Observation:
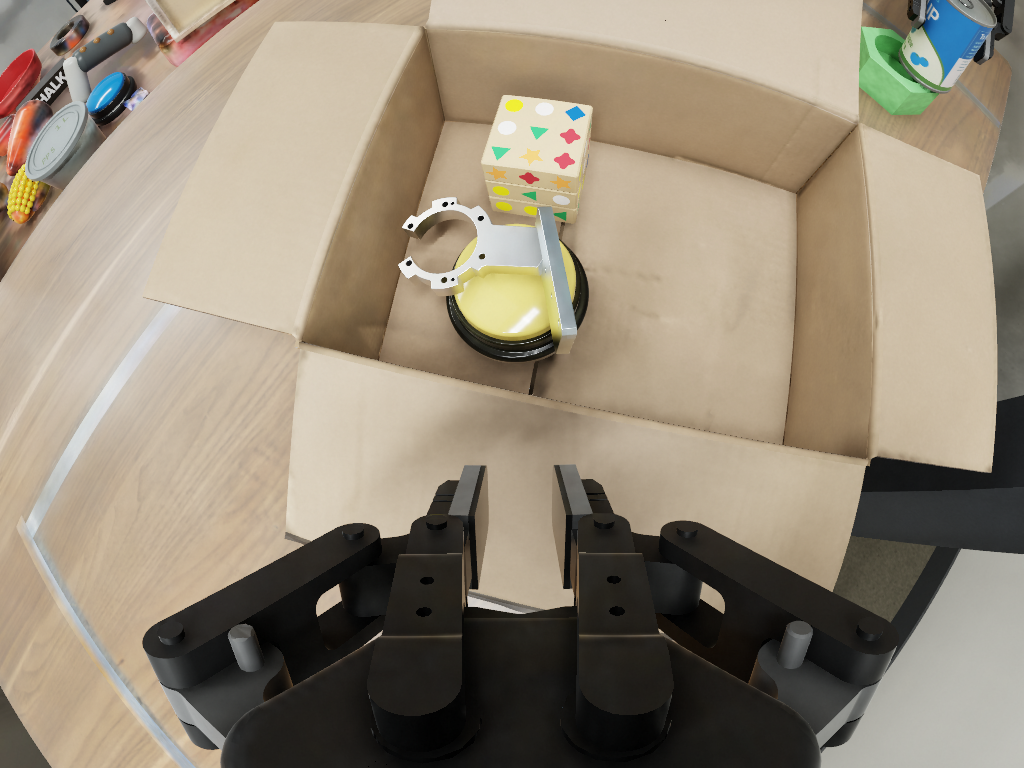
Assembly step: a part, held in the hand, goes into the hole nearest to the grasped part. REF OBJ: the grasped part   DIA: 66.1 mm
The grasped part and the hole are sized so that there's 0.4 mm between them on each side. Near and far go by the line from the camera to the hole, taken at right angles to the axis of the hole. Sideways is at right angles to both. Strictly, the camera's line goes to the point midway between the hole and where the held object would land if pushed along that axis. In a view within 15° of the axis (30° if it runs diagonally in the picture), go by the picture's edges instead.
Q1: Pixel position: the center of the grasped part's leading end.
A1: [925, 69]
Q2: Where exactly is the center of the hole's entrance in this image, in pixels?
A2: [901, 58]
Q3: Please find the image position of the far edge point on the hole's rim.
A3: [909, 49]
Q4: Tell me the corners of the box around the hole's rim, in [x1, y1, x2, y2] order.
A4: [874, 35, 927, 83]
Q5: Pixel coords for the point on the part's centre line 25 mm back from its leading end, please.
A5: [935, 53]
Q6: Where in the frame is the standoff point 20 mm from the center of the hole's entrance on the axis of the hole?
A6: [911, 46]
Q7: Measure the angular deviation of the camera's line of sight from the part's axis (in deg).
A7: 60
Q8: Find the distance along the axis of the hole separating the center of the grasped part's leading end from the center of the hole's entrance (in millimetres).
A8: 5
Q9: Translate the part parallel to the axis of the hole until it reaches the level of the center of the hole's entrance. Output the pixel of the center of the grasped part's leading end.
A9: [923, 72]
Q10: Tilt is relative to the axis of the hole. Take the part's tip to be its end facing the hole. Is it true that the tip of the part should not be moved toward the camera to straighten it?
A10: No
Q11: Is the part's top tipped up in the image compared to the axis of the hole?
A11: Yes
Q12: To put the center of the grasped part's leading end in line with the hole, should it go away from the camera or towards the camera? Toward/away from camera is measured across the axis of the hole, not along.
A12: Towards
